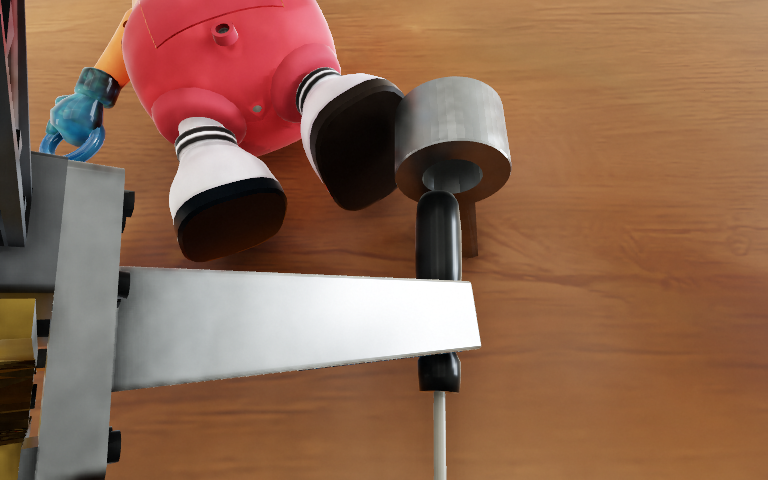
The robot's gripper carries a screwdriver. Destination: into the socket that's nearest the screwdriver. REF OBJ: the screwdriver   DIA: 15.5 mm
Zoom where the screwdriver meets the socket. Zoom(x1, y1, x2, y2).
zoom(360, 120, 520, 280)
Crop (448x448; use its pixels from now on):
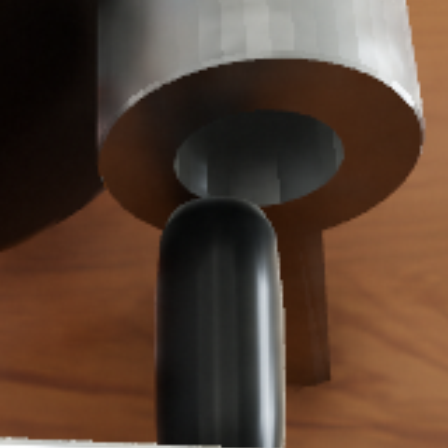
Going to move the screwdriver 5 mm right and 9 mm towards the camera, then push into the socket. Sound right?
Not yet. Swing the screwdriver's rear end 2° right and 2° towards the camera, pivoting on its leading end. Then make that move, and push it straight in.
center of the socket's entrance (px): (258, 161)
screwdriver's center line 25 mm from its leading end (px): (219, 395)
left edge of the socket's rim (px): (174, 168)
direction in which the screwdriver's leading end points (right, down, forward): [0.04, -0.91, 0.40]
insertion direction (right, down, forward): [0.01, -0.90, 0.44]
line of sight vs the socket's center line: 55°
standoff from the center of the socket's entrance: 1 mm
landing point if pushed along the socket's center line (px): (216, 203)
